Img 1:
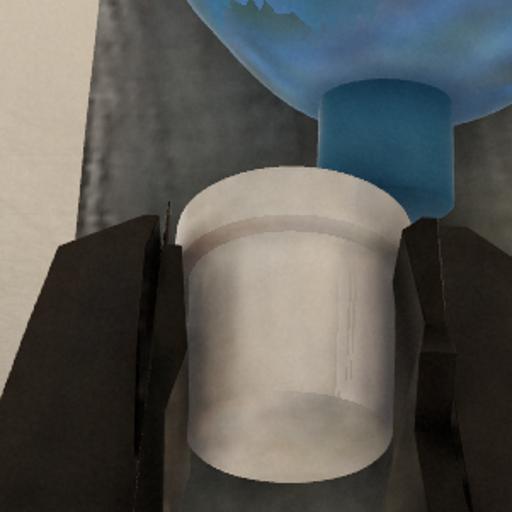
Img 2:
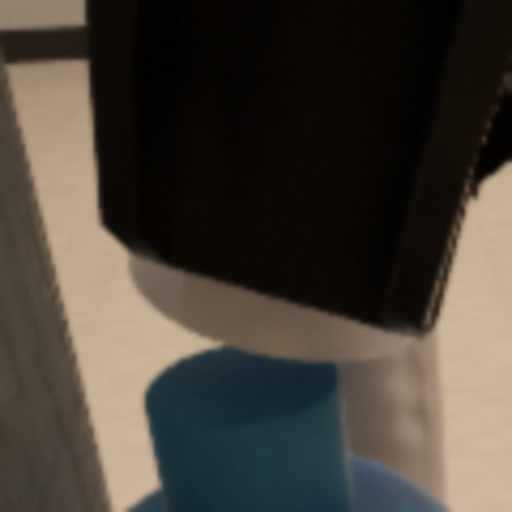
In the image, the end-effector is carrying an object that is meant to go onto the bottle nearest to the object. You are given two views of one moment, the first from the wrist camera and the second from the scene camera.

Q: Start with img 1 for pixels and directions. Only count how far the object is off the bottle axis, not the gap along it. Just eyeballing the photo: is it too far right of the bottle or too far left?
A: It's too far left.
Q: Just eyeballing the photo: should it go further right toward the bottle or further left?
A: It should go further right.
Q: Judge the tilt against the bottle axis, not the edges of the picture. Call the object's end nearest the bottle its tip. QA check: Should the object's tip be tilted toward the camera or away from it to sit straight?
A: The tip should be tilted 17° toward the camera.
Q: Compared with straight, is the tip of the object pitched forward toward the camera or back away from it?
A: The tip is pitched back away from the camera.
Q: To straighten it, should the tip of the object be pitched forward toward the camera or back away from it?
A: The tip should be pitched forward toward the camera.
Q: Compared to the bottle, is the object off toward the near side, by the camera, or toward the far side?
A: Toward the near side, 2.0 mm.
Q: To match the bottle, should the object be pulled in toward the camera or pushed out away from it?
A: Pushed out
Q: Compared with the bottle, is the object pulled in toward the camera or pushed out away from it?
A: Pulled in
